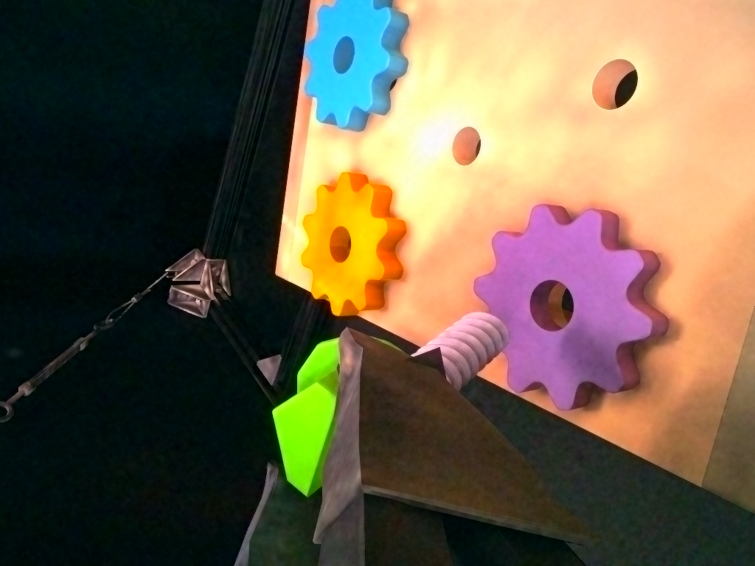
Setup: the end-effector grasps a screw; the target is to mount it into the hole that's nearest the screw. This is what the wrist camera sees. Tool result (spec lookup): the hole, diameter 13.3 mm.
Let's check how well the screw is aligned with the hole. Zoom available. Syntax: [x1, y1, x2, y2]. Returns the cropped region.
[380, 220, 600, 440]
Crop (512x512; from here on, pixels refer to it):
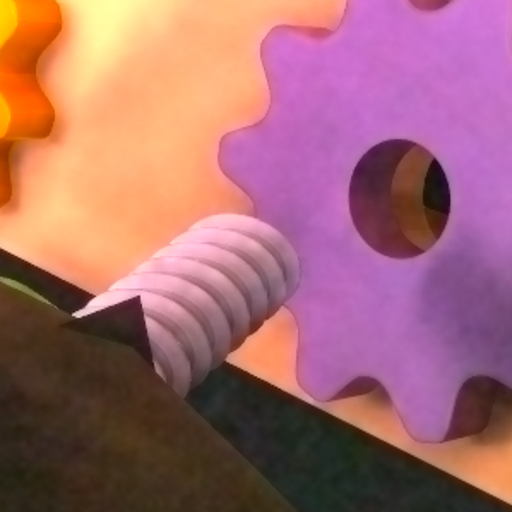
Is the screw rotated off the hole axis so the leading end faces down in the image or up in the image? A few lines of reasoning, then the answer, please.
Leading end at (252, 257)
10 mm back along its center line: (208, 294)
If it were straight, that would be at (185, 263)
The difference has a component of 32.1 px down in the image
At about 10.37 px/mm, that's 32.1 / 10.37 = 3.1 mm
Its back end leans asin(3.1 / 10) = 18° that way, so its leading end points up in the image
=> Up
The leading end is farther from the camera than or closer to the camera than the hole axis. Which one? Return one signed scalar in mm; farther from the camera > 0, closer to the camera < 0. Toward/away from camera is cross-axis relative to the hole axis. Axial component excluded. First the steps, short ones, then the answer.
Leading end at (252, 257), hole at (397, 199)
Gap along the axis ≈ 24.1 mm
Pushed straight in, it lands at (392, 244)
Its miss has a component of 8.8 px farther from the camera
Scale that way ≈ 7.55 px/mm
Offset = 8.8 / 7.55 = 1.2 mm
=> 1.2
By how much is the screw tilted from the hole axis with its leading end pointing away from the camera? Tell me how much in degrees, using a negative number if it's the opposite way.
12
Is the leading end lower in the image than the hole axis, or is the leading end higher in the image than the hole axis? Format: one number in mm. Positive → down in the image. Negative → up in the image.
5.0
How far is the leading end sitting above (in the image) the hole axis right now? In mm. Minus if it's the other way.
-5.0
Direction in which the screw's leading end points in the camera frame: [0.56, -0.30, 0.77]
